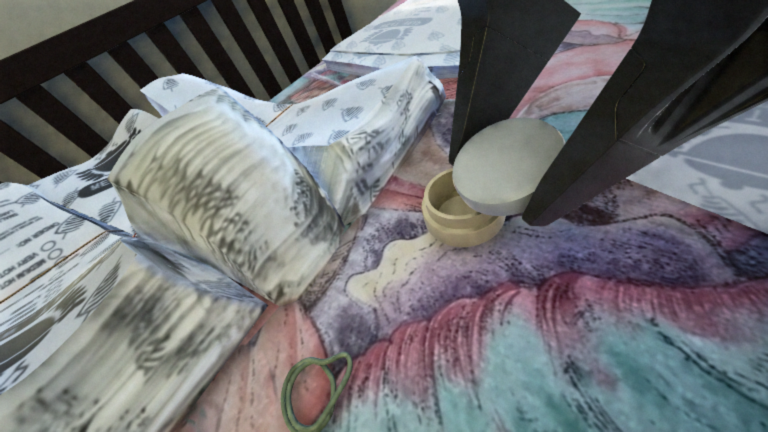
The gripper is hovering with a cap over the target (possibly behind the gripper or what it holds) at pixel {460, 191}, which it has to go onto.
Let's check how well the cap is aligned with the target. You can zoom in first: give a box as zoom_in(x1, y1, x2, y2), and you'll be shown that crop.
zoom_in(360, 0, 720, 360)
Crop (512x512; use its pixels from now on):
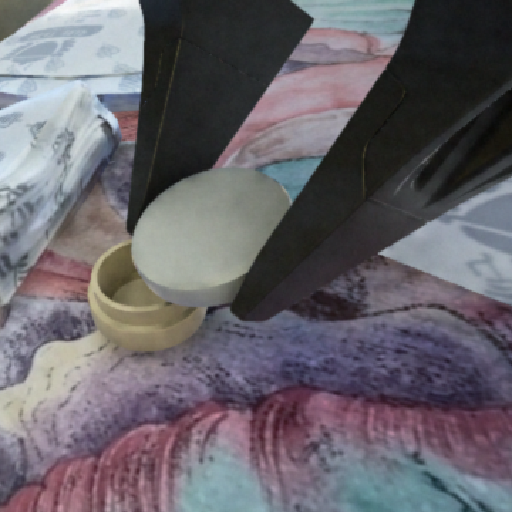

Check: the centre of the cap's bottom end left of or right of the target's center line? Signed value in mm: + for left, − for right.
-19.4

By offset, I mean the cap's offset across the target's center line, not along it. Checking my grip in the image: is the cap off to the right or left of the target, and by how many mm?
Right, 19.4 mm

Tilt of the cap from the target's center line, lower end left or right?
right

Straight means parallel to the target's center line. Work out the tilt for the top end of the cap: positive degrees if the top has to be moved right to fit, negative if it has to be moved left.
+15.9°

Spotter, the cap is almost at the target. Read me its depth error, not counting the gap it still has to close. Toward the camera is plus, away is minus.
+7.8 mm

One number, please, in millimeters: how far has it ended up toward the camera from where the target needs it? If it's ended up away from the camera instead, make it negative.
+7.8 mm

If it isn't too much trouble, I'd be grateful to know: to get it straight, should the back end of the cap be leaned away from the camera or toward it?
Away

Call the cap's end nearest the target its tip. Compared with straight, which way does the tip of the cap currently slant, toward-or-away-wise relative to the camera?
Away from the camera
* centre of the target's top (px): (142, 271)
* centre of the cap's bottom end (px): (210, 243)
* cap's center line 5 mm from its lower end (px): (205, 232)
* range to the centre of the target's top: 13.9 cm

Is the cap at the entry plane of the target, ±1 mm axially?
no
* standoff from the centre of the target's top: 16.2 mm
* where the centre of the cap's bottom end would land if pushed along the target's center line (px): (209, 284)
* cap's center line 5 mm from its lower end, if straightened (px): (211, 229)
